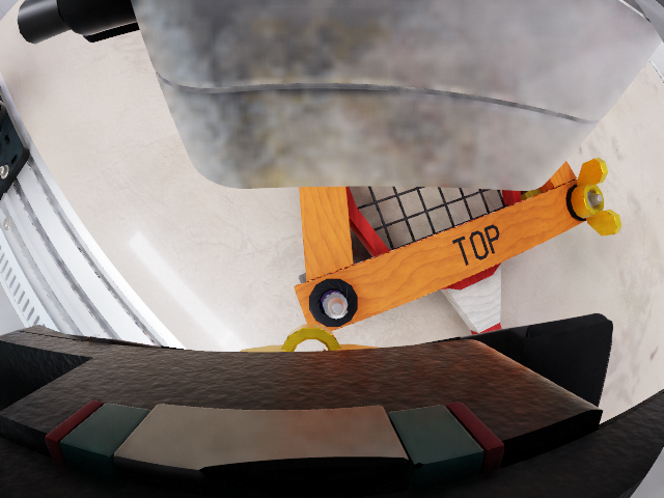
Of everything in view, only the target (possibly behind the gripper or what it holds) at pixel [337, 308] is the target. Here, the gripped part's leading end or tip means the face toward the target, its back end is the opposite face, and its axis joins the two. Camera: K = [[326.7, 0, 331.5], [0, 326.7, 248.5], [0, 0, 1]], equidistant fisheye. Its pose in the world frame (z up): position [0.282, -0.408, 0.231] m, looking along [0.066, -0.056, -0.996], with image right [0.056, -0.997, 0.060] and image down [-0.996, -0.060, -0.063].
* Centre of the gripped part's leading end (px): (311,351)
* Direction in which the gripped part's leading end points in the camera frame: [-0.07, 0.13, 0.99]
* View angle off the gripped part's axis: 10 degrees
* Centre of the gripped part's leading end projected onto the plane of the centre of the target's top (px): (311,339)

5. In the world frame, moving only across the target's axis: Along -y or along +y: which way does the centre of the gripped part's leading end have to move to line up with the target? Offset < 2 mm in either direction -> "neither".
-y

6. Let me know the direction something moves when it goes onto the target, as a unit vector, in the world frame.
[0.00, 0.00, -1.00]

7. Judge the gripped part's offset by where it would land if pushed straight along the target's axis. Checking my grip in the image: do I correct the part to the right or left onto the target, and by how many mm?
Right, 11.9 mm

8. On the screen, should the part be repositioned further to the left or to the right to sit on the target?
It should be repositioned further to the right.

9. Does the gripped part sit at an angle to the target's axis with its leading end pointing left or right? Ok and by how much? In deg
Unclear from this view: probably between 25 degrees left and 11 degrees right. A closer look or another angle would help.

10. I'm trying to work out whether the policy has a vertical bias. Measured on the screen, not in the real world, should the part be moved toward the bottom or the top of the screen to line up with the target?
Top

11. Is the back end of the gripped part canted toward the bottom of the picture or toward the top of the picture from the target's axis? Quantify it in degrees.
Hard to tell from this view: somewhere between 8 degrees up and 28 degrees down. I'd look again from closer, or from another side.
